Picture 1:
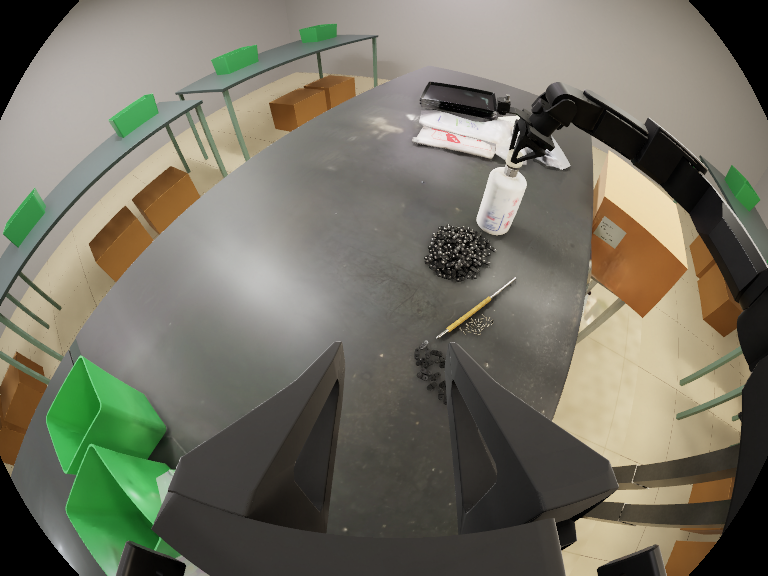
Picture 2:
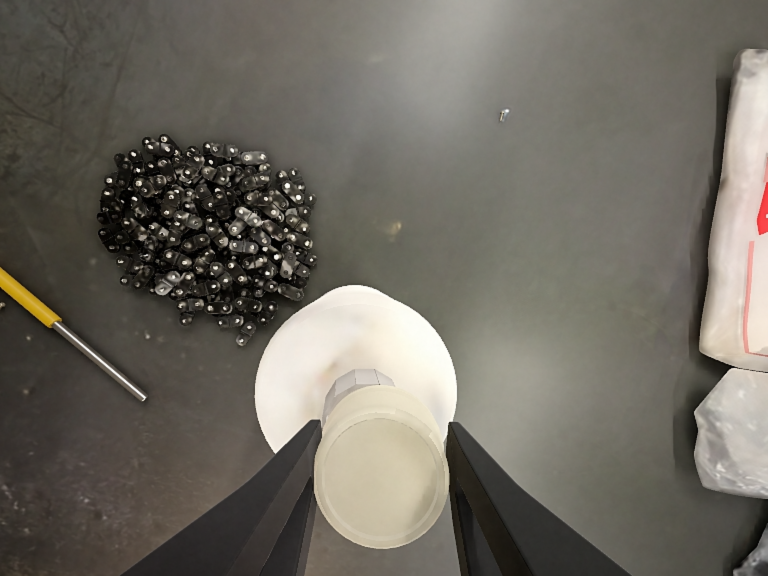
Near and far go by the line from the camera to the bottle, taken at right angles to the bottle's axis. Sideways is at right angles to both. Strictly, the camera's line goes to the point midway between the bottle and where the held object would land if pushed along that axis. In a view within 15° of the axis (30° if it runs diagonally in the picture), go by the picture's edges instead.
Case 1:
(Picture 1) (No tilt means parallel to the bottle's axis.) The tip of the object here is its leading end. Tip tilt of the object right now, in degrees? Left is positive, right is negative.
-4.7°
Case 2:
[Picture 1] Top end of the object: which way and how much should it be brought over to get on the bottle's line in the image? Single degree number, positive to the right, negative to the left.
4.7°
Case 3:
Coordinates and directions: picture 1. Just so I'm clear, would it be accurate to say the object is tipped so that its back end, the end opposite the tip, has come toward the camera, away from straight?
Yes
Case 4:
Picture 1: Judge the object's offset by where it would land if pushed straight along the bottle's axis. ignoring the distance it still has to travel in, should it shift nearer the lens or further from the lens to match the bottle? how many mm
nearer the lens, 5 mm
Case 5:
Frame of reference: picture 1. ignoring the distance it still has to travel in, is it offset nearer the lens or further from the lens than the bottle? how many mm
further from the lens, 5 mm
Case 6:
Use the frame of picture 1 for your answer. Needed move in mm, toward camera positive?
5 mm
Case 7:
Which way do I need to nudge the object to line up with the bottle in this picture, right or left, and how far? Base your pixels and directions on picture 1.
Left, 1 mm
